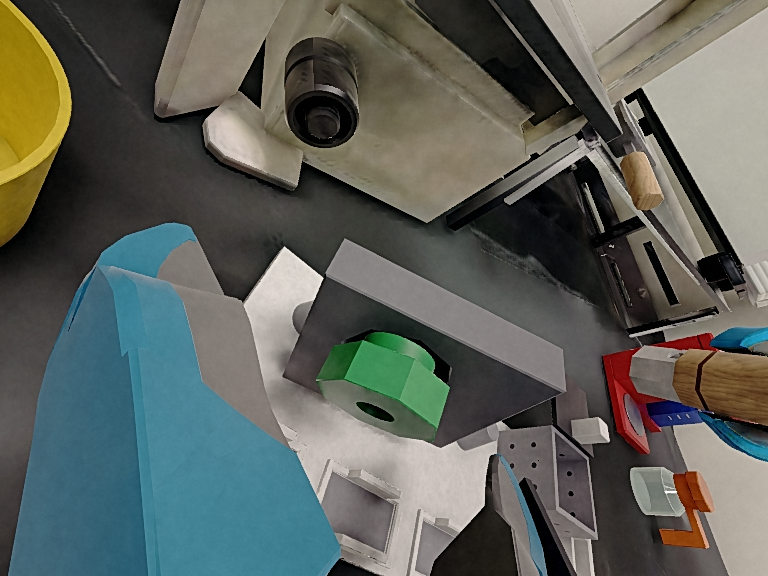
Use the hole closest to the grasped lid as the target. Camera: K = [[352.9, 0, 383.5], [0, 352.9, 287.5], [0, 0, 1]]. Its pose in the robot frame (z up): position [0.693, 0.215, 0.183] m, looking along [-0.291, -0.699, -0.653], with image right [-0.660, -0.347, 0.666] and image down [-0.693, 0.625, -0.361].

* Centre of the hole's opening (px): [394, 367]
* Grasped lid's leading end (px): [399, 353]
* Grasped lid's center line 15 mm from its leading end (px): [383, 390]
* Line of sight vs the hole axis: 60°
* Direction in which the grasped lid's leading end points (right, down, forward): [0.38, -0.76, 0.53]
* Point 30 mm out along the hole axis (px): [373, 437]
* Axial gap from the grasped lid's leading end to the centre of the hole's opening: 0.4 cm
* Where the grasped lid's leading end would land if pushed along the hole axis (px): [401, 343]

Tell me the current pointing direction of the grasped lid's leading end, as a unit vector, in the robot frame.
[0.12, -0.98, 0.18]

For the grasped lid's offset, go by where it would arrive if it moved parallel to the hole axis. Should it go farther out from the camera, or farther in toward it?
Farther out from the camera, 18 mm.

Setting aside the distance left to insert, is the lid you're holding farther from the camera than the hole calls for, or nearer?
Nearer

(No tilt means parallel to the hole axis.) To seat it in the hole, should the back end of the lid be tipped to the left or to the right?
right

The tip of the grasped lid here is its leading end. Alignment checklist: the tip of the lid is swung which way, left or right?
right

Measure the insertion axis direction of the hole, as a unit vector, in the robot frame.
[0.12, -0.99, 0.00]

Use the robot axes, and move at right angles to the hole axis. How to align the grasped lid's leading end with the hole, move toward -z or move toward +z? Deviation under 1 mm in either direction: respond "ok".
-z

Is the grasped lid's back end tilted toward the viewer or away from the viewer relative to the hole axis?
Away

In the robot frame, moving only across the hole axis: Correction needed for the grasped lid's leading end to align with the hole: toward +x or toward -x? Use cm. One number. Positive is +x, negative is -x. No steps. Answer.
-1.1
